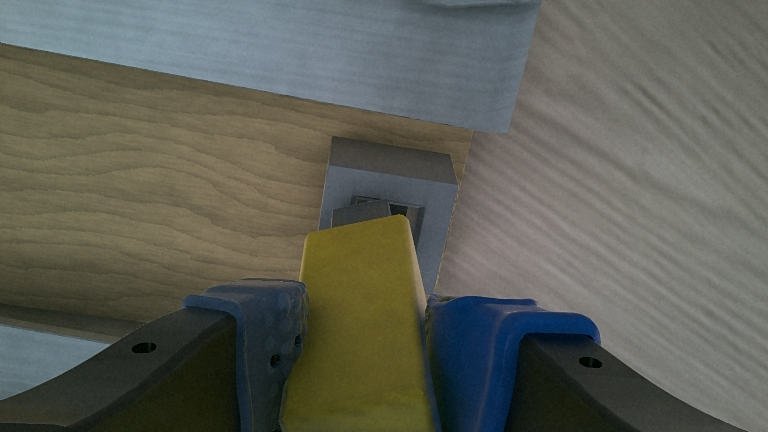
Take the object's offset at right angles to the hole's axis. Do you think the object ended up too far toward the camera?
Yes
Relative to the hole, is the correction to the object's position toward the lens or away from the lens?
Away from the lens
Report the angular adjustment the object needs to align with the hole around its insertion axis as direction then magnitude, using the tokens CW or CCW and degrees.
CW 22
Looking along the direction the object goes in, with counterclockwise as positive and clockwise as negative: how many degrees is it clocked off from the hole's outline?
22°
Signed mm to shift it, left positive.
-4 mm
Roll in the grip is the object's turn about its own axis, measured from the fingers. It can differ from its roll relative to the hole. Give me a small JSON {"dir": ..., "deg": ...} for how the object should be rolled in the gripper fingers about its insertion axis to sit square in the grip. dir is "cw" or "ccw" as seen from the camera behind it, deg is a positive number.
{"dir": "cw", "deg": 14}
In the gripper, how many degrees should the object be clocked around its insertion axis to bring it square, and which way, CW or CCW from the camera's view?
14° CW
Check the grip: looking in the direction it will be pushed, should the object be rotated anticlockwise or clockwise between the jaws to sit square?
It should be rotated clockwise between the jaws.
